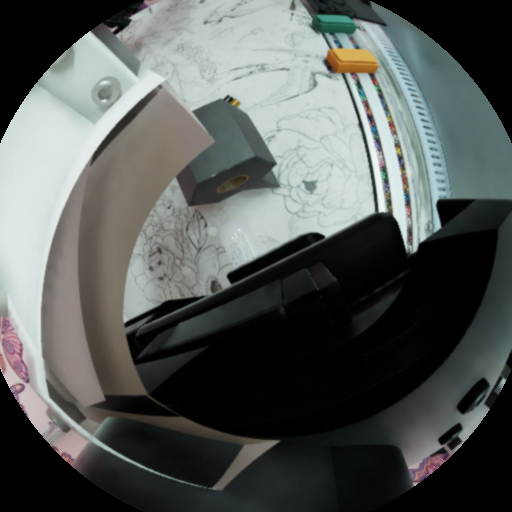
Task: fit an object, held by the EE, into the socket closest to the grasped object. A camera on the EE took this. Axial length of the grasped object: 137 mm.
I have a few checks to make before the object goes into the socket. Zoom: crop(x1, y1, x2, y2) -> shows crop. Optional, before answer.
crop(140, 150, 280, 290)
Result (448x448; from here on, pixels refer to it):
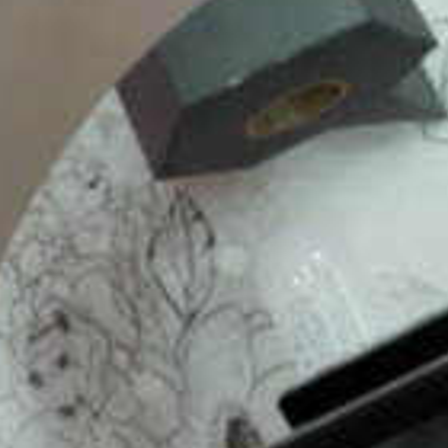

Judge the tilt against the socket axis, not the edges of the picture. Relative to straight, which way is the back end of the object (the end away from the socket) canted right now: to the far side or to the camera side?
Camera side

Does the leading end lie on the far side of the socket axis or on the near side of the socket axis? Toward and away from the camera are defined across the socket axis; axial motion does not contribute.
near side
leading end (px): (286, 231)
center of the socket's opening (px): (296, 109)
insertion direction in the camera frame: [-0.43, -0.90, -0.09]
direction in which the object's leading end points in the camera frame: [-0.45, -0.89, -0.01]
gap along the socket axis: 22 mm
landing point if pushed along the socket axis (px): (236, 127)
